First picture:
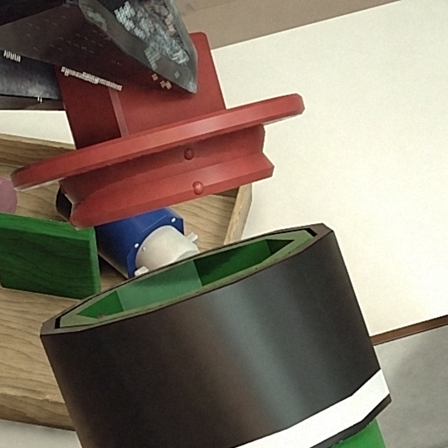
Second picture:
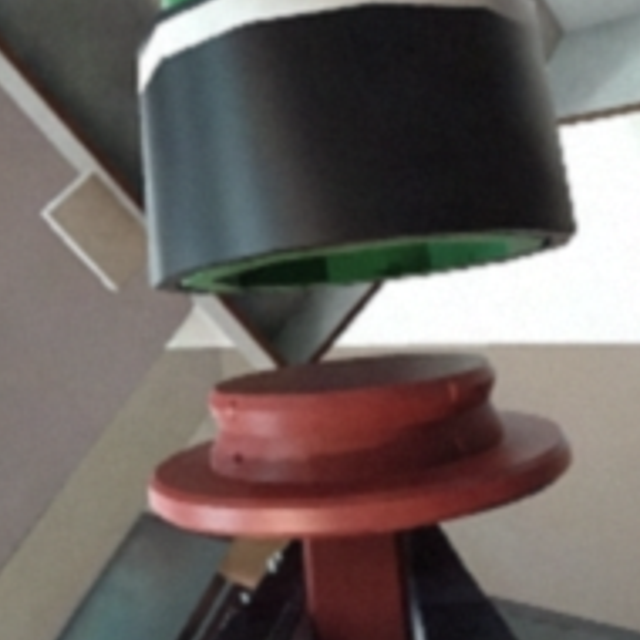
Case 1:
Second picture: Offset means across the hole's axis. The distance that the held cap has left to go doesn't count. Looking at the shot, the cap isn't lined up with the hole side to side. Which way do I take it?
Right

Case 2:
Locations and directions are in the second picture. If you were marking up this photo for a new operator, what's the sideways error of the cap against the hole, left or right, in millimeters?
Left, 3.7 mm

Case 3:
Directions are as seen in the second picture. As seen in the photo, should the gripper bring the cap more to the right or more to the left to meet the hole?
It should bring it more to the right.

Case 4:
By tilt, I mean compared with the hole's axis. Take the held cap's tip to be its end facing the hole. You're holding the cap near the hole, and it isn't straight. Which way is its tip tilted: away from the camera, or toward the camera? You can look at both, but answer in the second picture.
toward

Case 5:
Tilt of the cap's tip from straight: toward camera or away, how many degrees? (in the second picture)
Toward, 6.0°
